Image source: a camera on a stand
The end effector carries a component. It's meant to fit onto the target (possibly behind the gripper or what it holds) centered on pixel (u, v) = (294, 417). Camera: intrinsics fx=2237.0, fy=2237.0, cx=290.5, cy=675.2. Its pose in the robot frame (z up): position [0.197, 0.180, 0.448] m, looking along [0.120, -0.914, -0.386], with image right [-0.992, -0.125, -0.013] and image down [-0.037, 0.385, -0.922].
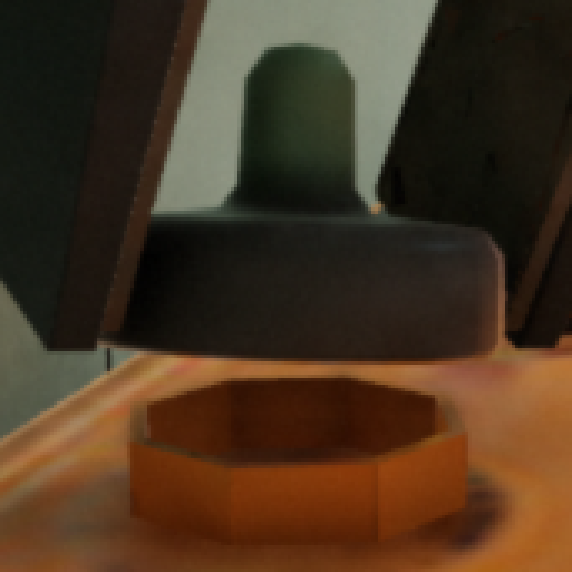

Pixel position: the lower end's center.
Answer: (290, 347)
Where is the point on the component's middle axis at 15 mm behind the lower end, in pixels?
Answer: (297, 166)
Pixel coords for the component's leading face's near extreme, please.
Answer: (292, 364)
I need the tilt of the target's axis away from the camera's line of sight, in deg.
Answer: 73.9
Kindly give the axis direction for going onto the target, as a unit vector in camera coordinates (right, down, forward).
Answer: [0.01, 0.92, 0.39]
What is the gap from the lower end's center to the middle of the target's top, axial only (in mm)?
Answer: 6.1
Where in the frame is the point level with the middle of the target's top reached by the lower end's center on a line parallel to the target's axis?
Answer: (291, 416)
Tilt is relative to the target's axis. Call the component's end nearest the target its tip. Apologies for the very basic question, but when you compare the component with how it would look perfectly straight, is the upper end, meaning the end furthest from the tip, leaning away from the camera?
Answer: Yes
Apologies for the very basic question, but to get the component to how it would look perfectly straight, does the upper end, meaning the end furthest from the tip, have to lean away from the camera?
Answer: No
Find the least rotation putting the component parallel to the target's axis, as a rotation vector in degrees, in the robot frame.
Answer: [-11, 2, 0]
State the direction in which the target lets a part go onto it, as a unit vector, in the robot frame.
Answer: [0.00, 0.00, -1.00]
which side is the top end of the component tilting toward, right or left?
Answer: right
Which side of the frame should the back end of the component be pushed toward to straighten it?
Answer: Left
